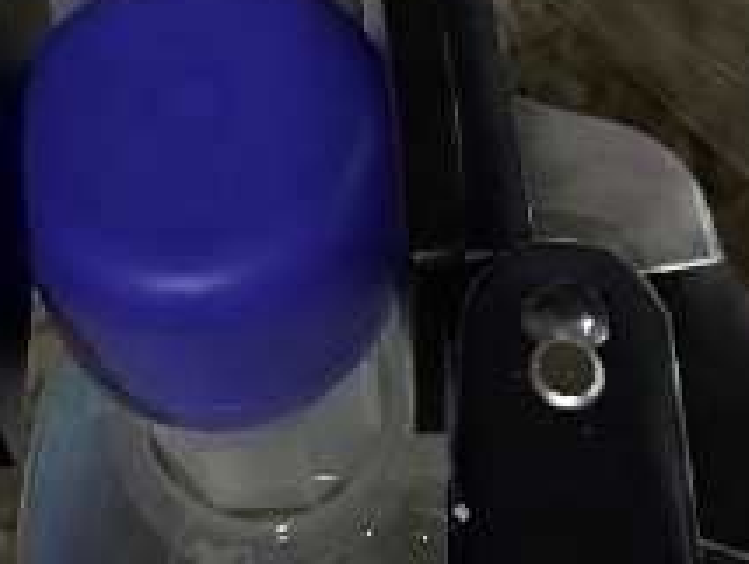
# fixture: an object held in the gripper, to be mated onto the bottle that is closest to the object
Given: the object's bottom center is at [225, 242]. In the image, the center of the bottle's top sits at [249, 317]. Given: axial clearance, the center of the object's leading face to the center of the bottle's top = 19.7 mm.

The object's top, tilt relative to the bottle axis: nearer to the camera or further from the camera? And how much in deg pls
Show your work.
If it were straight, the object would be seen about 24° from end-on
It's seen about 28° from end-on
Its top leans 28 - 24 = 4° further from the camera, so its bottom points nearer to the camera
Answer: Further, 4 deg
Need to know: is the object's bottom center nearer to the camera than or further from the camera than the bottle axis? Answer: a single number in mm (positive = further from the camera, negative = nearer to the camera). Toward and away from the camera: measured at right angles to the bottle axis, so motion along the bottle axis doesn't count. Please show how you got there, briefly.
Bottom at [225, 242], bottle at [249, 317]
Gap along the axis ≈ 19.7 mm
Pushed straight on, it lands at [248, 335]
Its miss has a component of 17.0 px nearer to the camera
Scale that way ≈ 11.03 px/mm
Offset = 17.0 / 11.03 = 1.5 mm
Answer: -1.5
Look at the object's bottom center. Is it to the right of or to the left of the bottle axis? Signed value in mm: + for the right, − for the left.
-0.5
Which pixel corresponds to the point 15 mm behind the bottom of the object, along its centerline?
[202, 144]
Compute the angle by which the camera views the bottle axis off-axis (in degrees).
22 deg
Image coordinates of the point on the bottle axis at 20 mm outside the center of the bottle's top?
[225, 222]
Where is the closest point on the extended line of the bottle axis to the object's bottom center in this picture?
[226, 223]
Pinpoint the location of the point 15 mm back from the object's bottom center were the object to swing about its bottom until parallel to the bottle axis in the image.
[203, 155]
